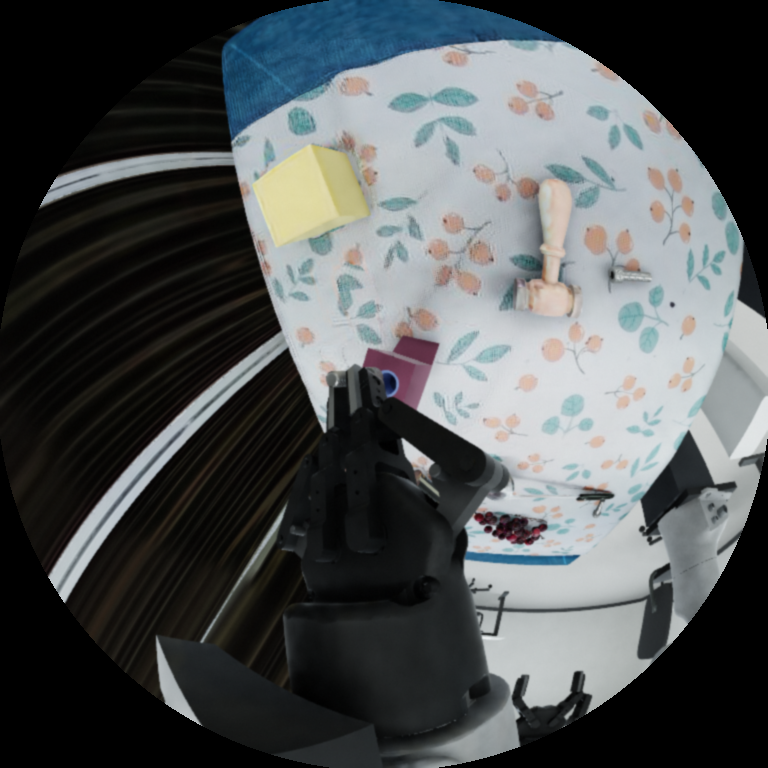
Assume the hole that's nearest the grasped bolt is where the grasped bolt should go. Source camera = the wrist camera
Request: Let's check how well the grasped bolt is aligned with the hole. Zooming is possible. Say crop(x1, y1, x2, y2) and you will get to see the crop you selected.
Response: crop(330, 340, 430, 440)
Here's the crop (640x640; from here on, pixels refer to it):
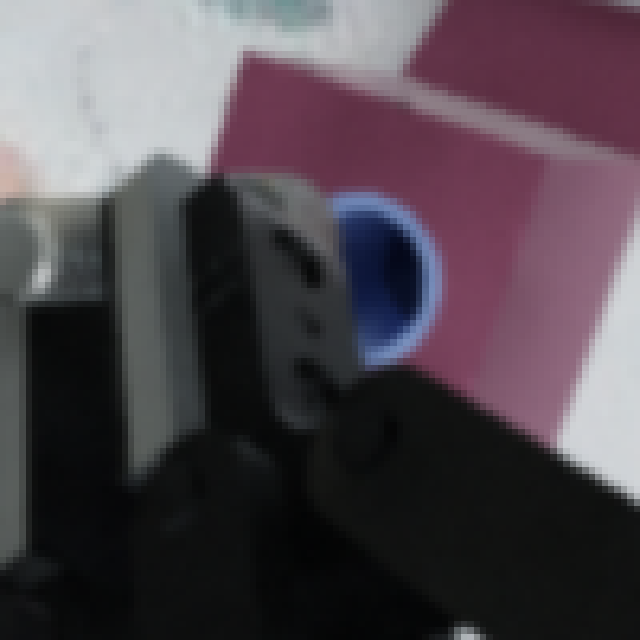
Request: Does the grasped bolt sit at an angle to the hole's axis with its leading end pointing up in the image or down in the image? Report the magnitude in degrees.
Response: Down, 1°
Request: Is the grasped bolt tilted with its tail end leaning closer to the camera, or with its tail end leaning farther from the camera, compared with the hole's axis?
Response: Farther
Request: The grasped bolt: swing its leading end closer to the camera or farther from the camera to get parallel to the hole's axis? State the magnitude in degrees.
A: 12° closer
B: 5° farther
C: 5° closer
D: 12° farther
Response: B
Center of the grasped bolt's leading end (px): (285, 244)
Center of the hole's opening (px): (358, 280)
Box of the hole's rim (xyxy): [293, 208, 425, 352]
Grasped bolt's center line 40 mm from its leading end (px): (71, 250)
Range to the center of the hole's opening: 20.9 cm
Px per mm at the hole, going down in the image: 8.2
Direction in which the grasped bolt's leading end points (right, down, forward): [0.48, -0.03, 0.88]
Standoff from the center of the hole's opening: 15.2 mm
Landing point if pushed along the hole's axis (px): (338, 240)
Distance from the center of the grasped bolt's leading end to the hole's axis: 5.5 mm
